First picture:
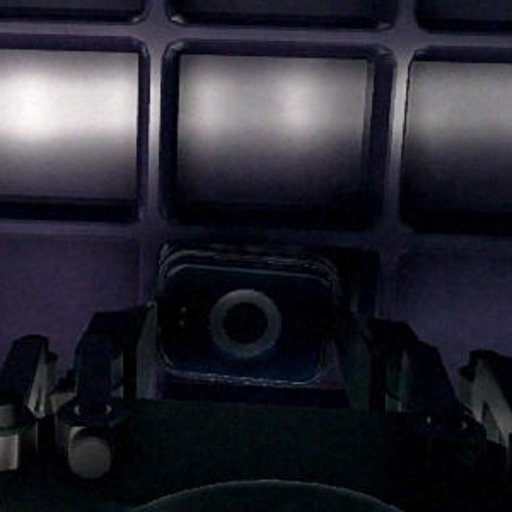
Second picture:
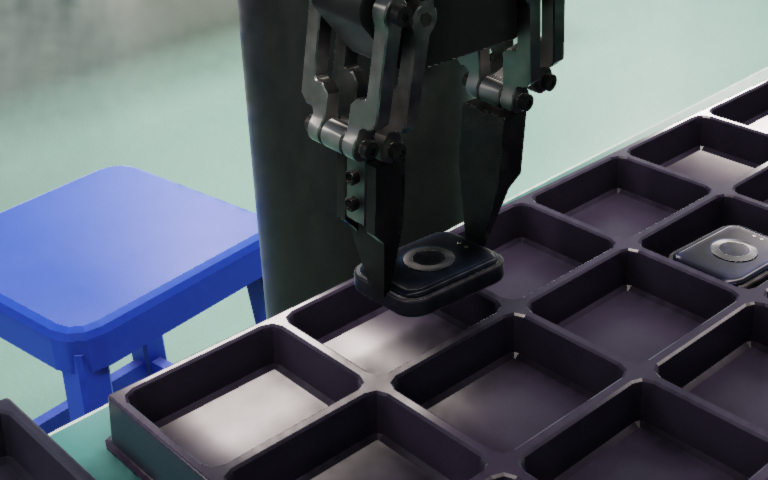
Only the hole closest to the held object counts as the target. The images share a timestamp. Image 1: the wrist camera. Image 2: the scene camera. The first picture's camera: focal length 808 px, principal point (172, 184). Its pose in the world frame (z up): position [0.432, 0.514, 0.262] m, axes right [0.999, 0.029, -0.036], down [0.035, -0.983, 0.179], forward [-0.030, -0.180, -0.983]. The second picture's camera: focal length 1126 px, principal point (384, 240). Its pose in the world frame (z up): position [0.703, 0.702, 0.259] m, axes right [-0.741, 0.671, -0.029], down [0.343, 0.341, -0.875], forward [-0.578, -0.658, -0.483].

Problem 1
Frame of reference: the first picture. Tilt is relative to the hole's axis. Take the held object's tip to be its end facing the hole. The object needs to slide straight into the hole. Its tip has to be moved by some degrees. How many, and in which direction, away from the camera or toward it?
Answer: 2 degrees, away from the camera.
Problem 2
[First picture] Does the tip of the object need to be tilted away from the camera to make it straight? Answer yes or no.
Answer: yes
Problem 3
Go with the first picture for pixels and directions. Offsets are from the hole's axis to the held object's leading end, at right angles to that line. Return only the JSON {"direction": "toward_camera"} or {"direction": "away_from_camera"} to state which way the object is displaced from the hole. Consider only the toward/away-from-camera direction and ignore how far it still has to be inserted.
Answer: {"direction": "toward_camera"}
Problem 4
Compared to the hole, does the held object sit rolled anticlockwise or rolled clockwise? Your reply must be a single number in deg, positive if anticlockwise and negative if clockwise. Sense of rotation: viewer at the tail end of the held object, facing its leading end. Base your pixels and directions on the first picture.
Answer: -3
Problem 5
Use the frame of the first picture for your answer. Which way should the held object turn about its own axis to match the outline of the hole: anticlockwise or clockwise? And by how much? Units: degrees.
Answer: anticlockwise, 3°
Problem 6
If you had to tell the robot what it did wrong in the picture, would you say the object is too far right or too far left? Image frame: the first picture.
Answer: I'd say it's too far left.
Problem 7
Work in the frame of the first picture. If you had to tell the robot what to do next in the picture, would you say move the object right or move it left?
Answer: I'd say move it right.
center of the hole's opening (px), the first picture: (265, 331)
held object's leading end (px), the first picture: (243, 309)
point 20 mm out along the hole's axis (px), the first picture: (270, 356)
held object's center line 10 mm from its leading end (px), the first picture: (245, 322)
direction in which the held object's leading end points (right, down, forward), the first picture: [0.05, -0.22, 0.97]
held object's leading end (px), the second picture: (429, 282)
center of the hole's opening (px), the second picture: (394, 311)
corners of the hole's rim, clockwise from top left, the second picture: (281, 317), (408, 255), (506, 306), (377, 378)
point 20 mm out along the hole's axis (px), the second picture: (392, 267)
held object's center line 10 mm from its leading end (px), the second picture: (428, 259)
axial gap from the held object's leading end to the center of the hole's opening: 15.0 mm
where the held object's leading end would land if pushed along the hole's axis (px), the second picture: (430, 315)
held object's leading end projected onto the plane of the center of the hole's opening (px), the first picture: (241, 293)
